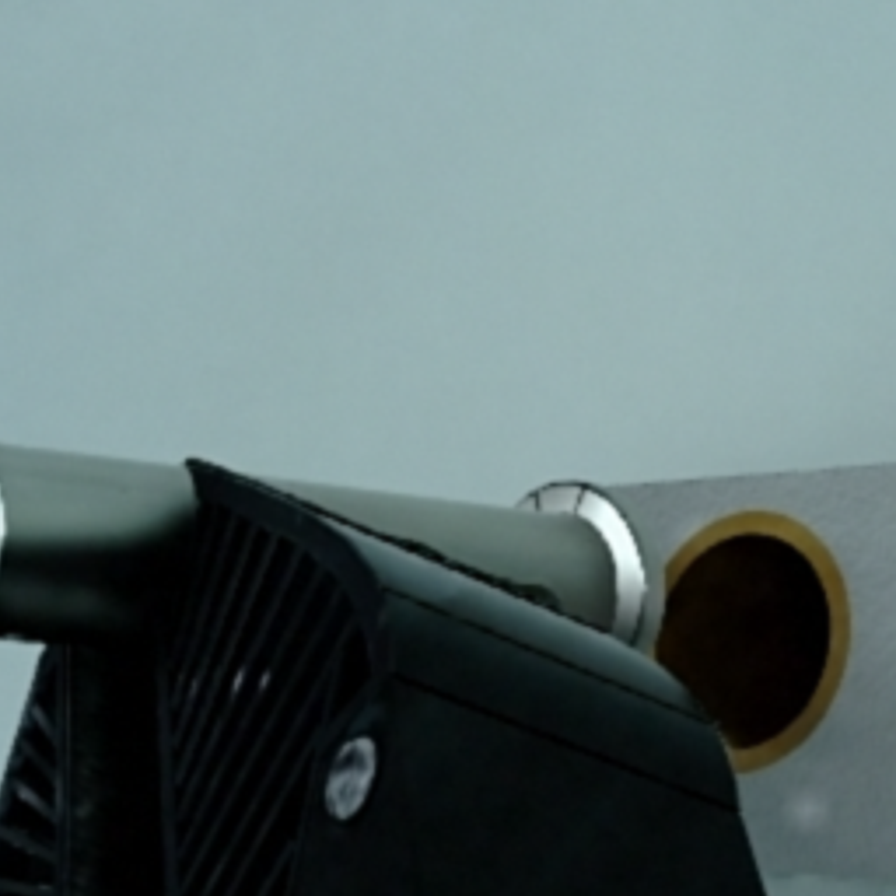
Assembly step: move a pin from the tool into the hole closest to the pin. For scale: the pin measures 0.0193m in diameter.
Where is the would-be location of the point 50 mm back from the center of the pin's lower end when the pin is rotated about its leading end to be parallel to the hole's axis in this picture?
(126, 453)
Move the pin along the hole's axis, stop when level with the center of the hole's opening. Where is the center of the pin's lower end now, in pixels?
(742, 643)
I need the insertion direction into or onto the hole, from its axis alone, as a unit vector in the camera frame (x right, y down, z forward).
[0.68, 0.29, 0.67]
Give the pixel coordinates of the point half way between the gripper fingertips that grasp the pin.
(288, 560)
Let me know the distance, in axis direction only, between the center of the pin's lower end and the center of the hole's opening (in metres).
0.023 m
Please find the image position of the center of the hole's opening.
(740, 640)
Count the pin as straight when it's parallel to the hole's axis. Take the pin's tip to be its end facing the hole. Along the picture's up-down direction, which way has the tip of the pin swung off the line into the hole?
Upward
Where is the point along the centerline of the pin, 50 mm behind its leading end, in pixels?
(112, 551)
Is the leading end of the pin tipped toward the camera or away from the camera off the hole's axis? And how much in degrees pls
away, 2 deg
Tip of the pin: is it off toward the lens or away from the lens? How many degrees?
Away from the lens, 2°
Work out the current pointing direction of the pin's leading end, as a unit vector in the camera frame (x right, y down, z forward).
[0.70, 0.15, 0.70]
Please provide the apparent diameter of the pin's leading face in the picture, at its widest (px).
224 px
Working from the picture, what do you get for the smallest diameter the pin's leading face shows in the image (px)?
164 px
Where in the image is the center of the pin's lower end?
(582, 593)
